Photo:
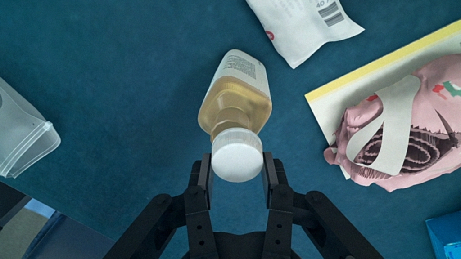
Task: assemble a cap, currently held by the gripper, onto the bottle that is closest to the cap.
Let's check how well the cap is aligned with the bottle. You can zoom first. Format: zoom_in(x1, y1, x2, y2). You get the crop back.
zoom_in(210, 100, 310, 200)
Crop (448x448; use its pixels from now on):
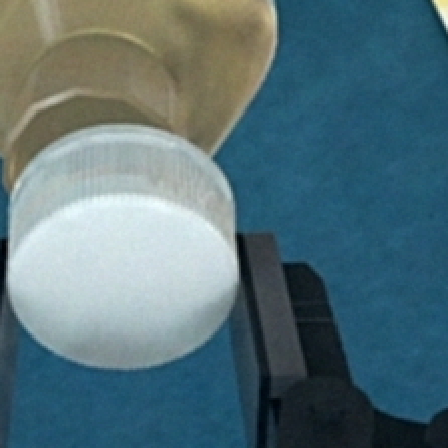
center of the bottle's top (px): (93, 171)
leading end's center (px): (121, 216)
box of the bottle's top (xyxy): [1, 88, 186, 248]
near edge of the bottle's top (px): (102, 88)
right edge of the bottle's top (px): (186, 181)
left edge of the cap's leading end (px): (8, 209)
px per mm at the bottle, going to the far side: 5.0
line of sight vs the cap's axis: 38°
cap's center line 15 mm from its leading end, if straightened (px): (116, 268)
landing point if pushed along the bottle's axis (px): (123, 193)
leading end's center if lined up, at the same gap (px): (90, 194)

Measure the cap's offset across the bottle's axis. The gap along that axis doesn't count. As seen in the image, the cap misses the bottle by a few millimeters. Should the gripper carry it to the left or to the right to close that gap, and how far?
To the left, 5 mm

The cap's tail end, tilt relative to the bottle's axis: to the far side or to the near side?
far side

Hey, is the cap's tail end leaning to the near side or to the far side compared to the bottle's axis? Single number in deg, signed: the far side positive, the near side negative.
5

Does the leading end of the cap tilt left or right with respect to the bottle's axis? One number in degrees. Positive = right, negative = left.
-4

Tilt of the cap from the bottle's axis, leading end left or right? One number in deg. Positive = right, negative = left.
-4

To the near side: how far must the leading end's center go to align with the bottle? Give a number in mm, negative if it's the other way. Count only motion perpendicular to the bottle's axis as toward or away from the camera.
4

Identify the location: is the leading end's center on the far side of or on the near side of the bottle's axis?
far side
